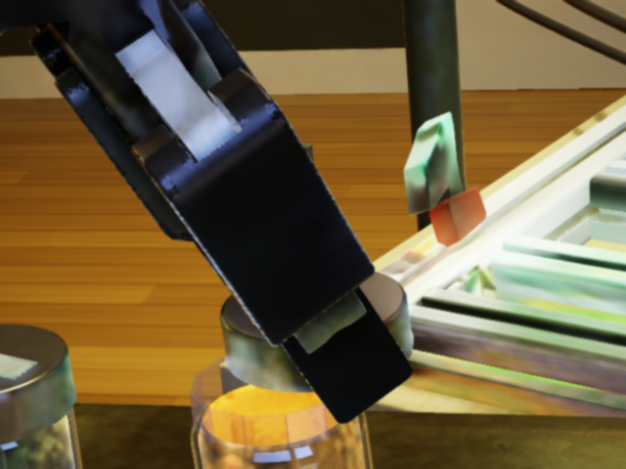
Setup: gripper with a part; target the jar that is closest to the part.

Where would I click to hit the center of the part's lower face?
[319, 349]
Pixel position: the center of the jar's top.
[271, 379]
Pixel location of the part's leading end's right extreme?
[413, 339]
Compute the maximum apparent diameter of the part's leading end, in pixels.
190 px
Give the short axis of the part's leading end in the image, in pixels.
81 px
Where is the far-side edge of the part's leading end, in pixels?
[314, 310]
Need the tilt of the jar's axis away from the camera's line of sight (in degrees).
65°
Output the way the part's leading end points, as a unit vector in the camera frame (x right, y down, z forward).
[0.09, 0.92, 0.38]
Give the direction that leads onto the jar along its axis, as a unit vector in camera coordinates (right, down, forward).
[0.08, 0.93, 0.36]
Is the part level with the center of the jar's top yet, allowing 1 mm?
no
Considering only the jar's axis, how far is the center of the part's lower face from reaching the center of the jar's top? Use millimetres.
3.9 mm
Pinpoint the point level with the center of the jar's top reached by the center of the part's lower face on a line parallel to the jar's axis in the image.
[320, 363]
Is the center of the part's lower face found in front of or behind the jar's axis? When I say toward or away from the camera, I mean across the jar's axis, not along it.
behind
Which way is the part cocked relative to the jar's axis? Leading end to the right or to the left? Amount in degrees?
right, 1°
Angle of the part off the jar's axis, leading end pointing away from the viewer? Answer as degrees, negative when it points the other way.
1
